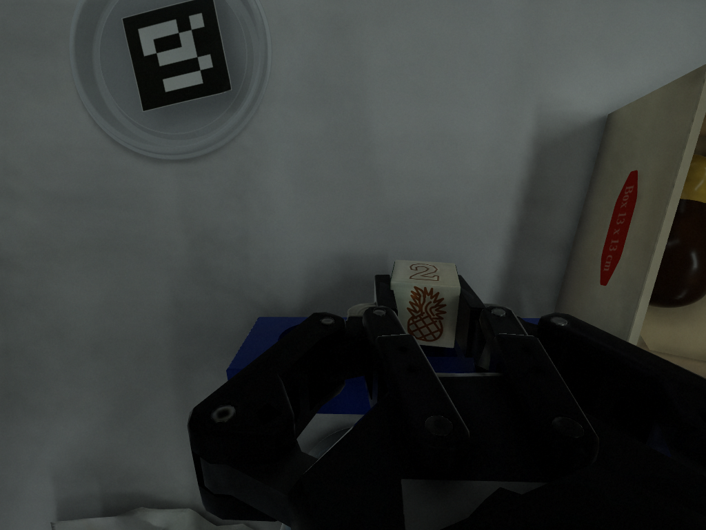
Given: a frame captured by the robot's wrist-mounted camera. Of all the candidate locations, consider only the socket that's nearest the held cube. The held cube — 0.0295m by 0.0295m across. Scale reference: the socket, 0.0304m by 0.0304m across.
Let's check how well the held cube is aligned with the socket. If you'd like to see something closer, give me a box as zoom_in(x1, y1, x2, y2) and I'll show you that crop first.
zoom_in(310, 250, 480, 420)
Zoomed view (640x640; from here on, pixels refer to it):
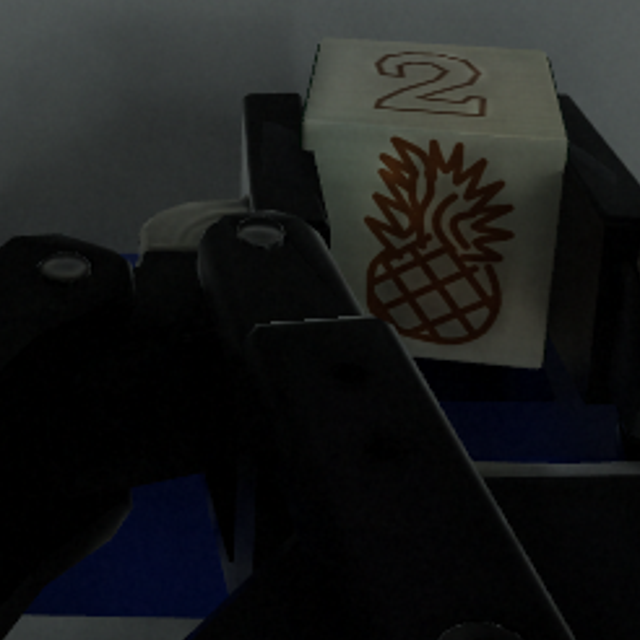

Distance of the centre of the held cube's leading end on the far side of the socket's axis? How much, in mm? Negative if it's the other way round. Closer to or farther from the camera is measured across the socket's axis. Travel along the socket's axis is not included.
-2.5

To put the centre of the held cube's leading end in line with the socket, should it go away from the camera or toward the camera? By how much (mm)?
away, 2.5 mm

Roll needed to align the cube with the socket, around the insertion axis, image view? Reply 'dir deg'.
ccw 8

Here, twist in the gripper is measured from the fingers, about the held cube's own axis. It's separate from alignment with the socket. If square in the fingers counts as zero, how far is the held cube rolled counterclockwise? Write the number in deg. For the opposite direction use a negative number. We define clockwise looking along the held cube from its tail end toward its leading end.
-10

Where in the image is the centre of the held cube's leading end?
(416, 296)

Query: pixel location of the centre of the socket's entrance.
(413, 333)

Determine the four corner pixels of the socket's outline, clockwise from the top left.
(292, 275), (507, 276), (557, 402), (304, 399)

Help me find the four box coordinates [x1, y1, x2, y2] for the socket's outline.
[292, 275, 557, 402]

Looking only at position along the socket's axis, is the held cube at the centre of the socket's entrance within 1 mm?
no

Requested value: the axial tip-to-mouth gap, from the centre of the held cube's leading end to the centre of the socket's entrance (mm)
7.1 mm

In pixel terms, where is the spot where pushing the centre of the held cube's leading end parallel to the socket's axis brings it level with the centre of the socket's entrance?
(414, 343)

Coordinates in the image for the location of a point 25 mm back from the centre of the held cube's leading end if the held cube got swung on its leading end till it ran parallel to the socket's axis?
(426, 116)
